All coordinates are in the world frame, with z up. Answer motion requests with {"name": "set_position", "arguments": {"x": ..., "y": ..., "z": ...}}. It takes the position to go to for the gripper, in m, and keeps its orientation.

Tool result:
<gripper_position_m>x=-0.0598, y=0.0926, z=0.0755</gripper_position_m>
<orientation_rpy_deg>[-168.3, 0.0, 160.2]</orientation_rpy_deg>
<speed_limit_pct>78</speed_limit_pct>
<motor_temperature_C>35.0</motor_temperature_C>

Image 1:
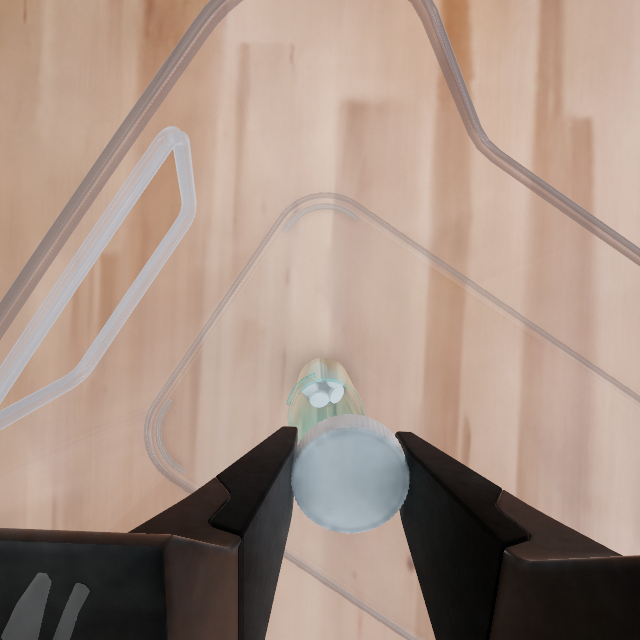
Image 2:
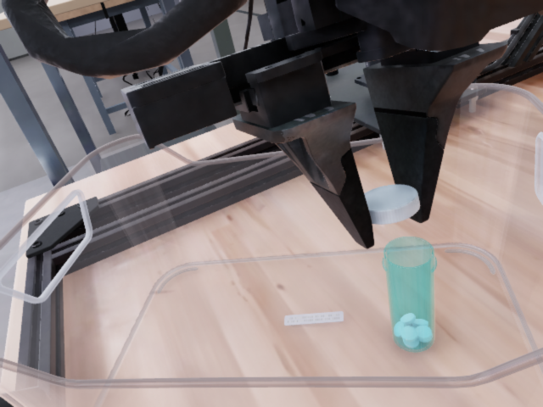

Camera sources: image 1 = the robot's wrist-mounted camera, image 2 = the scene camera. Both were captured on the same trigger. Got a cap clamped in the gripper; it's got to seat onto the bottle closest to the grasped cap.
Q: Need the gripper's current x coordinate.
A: -0.0598
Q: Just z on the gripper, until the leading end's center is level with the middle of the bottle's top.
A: {"name": "set_position", "arguments": {"x": -0.0598, "y": 0.0926, "z": 0.0520}}
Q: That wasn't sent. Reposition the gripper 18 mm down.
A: {"name": "set_position", "arguments": {"x": -0.0598, "y": 0.0926, "z": 0.0575}}
